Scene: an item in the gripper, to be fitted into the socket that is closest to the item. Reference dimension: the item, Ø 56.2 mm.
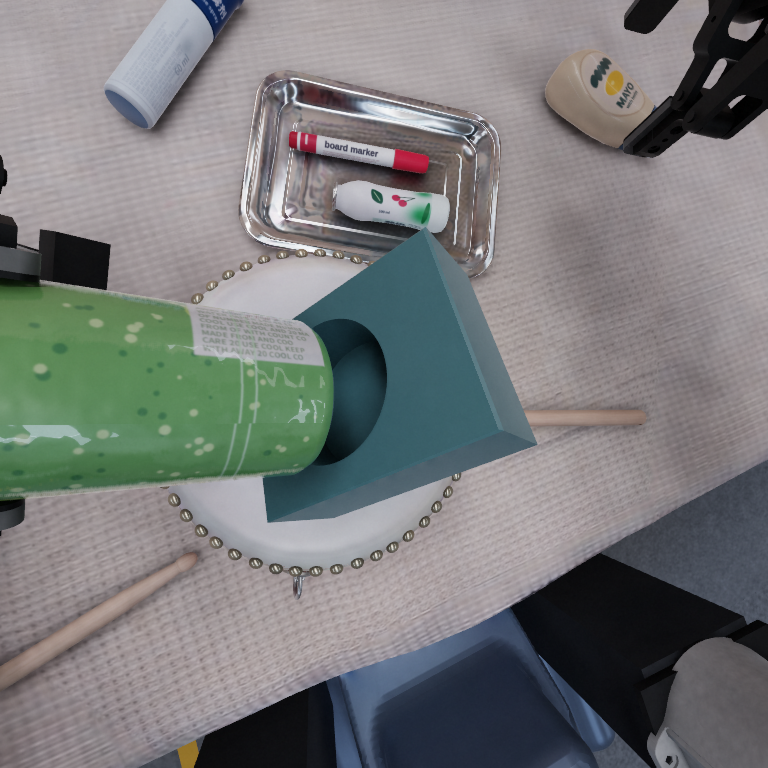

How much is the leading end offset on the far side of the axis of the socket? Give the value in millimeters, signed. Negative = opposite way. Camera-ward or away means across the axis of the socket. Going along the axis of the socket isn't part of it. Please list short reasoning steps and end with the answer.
Leading end at [304, 397], socket at [324, 389]
Gap along the axis ≈ 12.4 mm
Pushed straight in, it lands at [326, 403]
Its miss has a component of 6.2 px toward the camera
Scale that way ≈ 1.8 px/mm
Offset = 6.2 / 1.8 = 3.4 mm
So: -3.4
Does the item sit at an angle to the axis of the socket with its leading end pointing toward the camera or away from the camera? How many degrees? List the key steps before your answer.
If it were straight, the item would be seen about 47° from end-on
It's seen about 65° from end-on
Its rear end leans 65 - 47 = 18° away from the camera, so its leading end points toward the camera
So: 18 deg toward
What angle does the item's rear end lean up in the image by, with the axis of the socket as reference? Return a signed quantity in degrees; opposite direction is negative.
-13
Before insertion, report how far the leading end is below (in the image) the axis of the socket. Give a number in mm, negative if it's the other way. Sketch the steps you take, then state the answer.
Leading end at [304, 397], socket at [324, 389]
Gap along the axis ≈ 12.4 mm
Pushed straight in, it lands at [326, 403]
Its miss has a component of 12.9 px down in the image
Scale that way ≈ 2.48 px/mm
Offset = 12.9 / 2.48 = 5.2 mm
So: 5.2
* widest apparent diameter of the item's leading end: 133 px
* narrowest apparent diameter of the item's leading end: 58 px
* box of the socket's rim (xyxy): [272, 318, 386, 465]
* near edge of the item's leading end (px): [336, 413]
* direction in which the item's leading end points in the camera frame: [0.80, 0.05, 0.59]
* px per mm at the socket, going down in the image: 2.5
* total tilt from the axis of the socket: 21 deg
